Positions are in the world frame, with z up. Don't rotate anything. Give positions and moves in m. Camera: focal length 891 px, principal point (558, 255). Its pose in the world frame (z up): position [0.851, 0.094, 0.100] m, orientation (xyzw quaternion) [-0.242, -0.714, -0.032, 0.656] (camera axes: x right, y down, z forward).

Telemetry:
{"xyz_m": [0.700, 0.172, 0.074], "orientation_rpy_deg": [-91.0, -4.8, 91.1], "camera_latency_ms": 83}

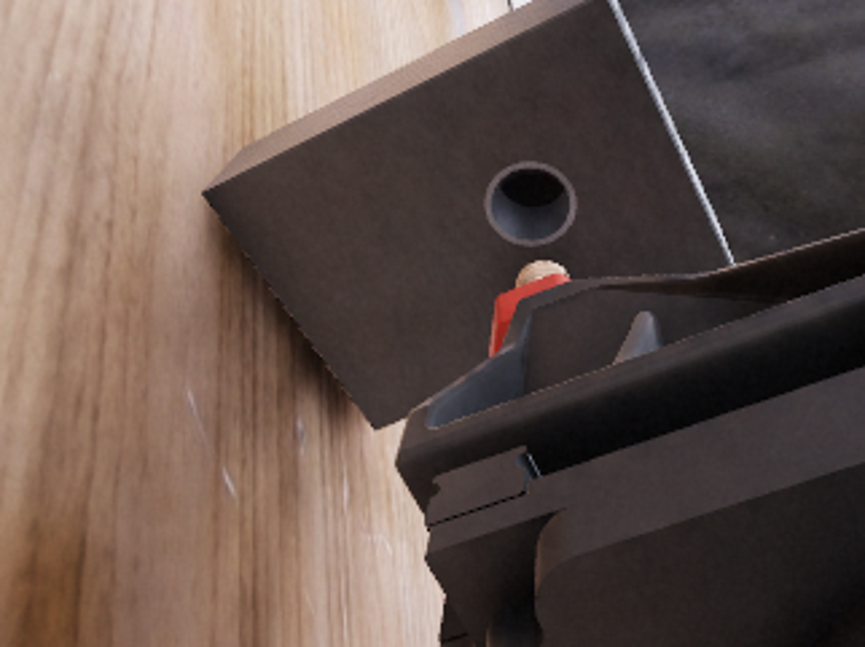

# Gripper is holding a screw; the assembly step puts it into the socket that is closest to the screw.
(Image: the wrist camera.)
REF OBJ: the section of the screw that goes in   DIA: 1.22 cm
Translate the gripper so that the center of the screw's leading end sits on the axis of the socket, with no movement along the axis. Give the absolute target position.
[0.701, 0.156, 0.076]
